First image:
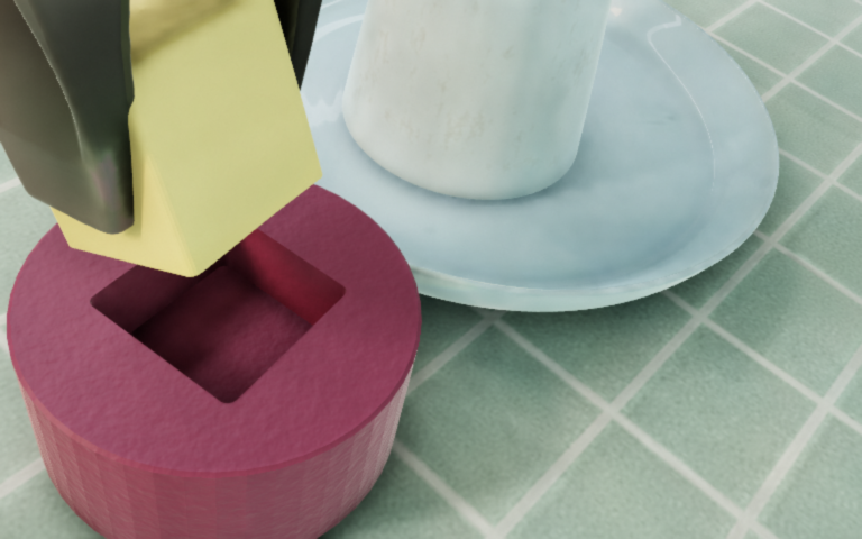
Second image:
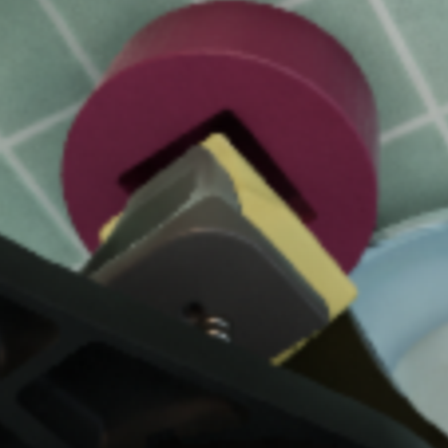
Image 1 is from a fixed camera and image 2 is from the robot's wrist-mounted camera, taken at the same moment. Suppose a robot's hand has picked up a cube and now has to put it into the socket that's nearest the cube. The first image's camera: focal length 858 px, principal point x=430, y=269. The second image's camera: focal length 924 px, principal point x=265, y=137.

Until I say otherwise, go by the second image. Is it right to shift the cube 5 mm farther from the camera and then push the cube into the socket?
No. Swing the cube's back end 15° left and 21° farther from the camera, pivoting on its leading end. Then make that move, and push it straight in.
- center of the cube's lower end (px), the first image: x=199, y=209
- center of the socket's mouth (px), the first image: x=225, y=296
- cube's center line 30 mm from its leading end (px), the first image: x=135, y=48
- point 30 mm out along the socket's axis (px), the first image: x=224, y=184
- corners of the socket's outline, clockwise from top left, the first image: x=84, y=300, x=222, y=205, x=354, y=292, x=227, y=407
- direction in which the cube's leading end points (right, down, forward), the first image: [0.20, 0.82, 0.53]
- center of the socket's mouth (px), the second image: x=216, y=197
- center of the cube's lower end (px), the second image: x=208, y=235
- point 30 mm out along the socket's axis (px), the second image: x=194, y=269
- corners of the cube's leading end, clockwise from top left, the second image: x=97, y=232, x=218, y=129, x=312, y=237, x=198, y=336
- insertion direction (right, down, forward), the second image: [0.12, -0.47, 0.88]
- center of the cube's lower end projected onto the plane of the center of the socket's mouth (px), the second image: x=223, y=183
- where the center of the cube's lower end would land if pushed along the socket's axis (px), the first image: x=202, y=292

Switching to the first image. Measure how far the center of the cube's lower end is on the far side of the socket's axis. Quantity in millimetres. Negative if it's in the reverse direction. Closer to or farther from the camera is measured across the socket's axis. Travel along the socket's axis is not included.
1

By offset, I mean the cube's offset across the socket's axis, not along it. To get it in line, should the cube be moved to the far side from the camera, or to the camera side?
To the camera side, 1 mm.

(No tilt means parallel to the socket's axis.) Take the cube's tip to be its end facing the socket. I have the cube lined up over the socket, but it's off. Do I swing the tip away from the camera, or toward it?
Away from the camera.
